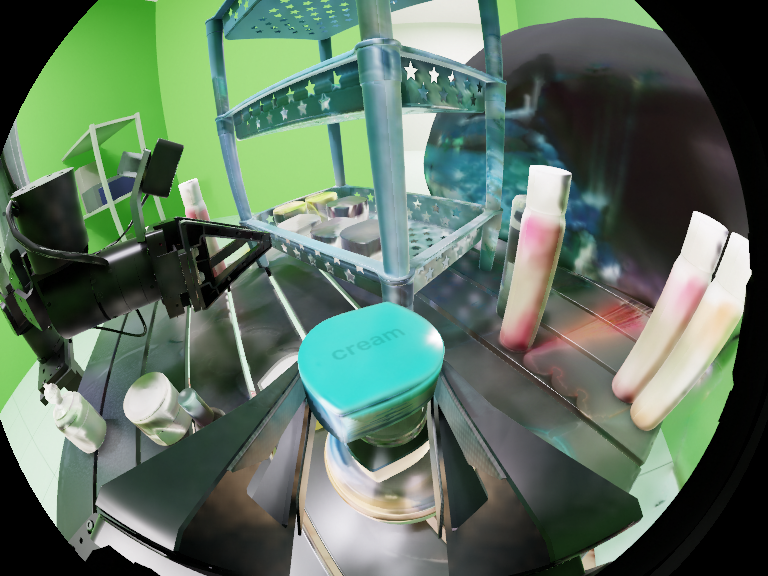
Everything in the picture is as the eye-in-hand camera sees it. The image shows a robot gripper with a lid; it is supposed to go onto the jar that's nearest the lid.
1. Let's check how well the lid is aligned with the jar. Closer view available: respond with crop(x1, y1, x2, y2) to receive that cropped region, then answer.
crop(250, 280, 500, 530)
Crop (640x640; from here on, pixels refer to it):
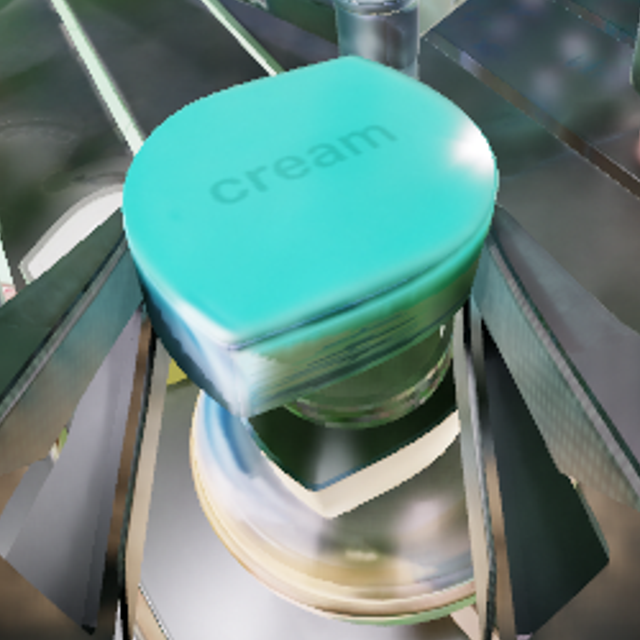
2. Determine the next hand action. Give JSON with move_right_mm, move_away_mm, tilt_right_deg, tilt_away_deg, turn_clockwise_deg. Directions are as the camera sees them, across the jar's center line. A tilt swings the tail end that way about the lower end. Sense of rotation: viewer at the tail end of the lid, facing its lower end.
{"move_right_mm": 4.1, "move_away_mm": 2.7, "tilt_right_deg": -6, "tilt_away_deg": -7, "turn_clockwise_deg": 0}
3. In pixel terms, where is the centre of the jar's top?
(349, 313)
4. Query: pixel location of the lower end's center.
(311, 243)
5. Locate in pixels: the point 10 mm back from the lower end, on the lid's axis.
(310, 190)
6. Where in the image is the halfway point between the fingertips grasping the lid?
(308, 240)
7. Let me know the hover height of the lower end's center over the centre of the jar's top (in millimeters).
24.6
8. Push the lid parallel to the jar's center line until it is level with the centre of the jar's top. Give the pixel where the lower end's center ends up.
(327, 330)
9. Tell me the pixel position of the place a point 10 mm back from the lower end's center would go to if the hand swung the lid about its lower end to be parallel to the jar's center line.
(303, 197)
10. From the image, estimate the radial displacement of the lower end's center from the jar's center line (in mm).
4.9
